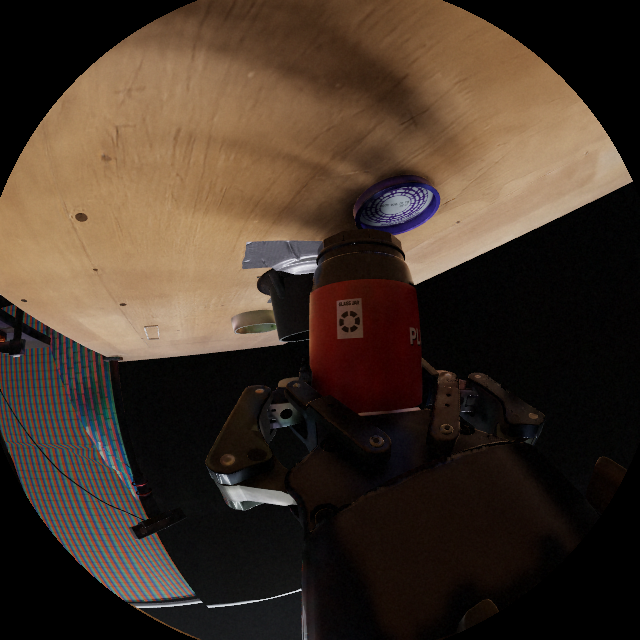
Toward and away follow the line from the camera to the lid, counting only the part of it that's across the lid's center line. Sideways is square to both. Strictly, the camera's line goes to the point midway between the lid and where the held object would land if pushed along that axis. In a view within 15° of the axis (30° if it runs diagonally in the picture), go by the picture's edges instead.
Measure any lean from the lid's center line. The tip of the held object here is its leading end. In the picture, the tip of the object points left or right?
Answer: right
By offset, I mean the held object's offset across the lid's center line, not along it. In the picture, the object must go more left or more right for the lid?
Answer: More right
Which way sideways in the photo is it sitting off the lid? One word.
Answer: left
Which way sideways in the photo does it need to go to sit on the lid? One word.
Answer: right
